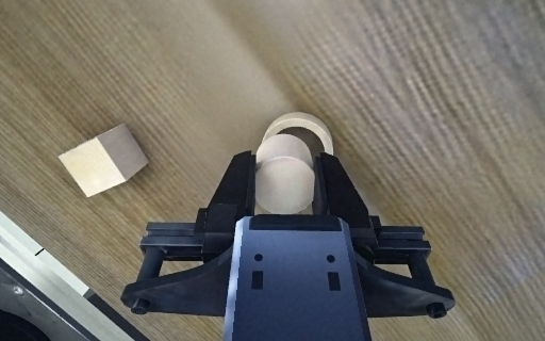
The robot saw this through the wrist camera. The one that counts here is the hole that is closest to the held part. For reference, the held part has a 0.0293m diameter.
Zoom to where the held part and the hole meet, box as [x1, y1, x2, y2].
[210, 60, 350, 200]
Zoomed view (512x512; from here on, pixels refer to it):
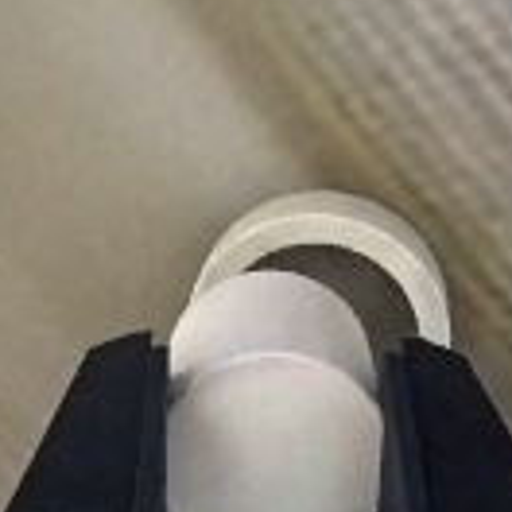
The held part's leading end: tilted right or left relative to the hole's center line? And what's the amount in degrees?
Left, 7 degrees
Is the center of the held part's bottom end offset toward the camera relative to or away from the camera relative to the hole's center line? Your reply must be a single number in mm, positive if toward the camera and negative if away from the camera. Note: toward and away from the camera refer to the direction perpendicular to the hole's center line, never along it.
2
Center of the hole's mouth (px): (315, 344)
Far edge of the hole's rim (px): (294, 436)
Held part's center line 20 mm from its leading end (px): (271, 426)
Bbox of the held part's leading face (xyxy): [167, 270, 369, 457]
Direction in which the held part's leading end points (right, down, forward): [0.01, -0.41, 0.91]
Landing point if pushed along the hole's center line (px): (278, 327)
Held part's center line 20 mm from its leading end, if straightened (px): (252, 425)
